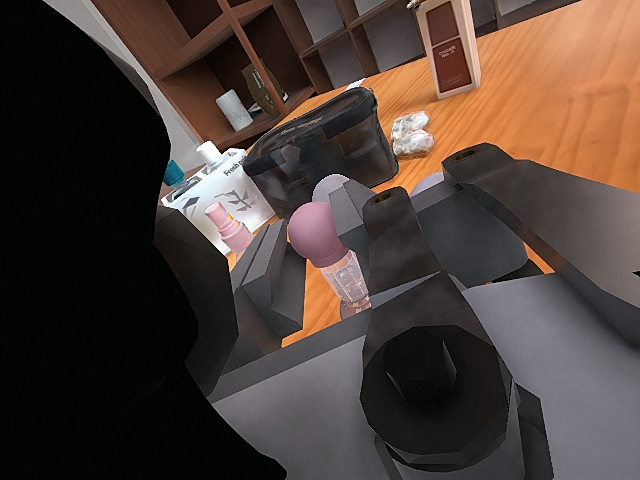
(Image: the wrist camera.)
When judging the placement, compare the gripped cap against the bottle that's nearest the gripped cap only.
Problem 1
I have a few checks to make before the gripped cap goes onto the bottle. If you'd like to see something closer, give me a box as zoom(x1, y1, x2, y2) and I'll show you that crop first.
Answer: zoom(260, 190, 370, 300)
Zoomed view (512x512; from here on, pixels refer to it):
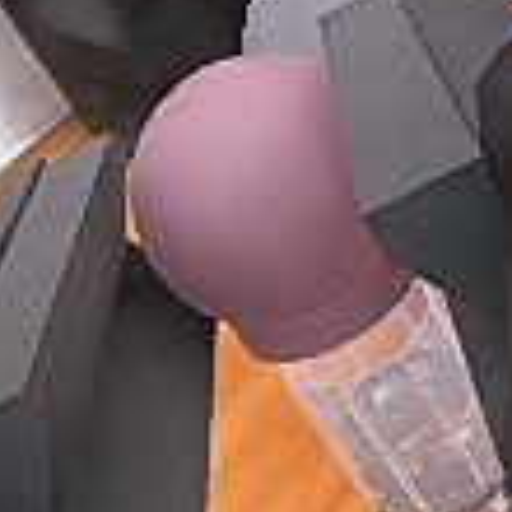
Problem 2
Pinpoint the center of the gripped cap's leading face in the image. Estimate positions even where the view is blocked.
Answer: (330, 297)
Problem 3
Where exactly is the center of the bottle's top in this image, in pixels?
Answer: (355, 321)
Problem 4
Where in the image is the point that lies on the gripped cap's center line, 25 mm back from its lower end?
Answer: (202, 84)
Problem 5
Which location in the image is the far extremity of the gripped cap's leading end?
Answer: (306, 260)
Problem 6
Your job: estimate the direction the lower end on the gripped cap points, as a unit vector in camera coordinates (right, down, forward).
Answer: [0.47, 0.78, 0.42]
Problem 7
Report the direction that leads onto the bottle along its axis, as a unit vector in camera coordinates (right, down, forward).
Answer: [0.46, 0.70, 0.54]
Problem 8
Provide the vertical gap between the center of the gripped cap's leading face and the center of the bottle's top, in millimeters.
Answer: 4.0 mm
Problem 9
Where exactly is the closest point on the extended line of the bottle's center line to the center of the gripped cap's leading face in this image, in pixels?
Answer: (337, 293)
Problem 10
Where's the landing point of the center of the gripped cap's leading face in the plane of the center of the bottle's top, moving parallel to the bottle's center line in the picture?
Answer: (348, 325)
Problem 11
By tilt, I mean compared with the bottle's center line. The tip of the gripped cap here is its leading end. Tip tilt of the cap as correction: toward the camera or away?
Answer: As correction, the tip should be tilted 8° away from the camera.
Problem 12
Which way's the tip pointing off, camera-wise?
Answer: Toward the camera.
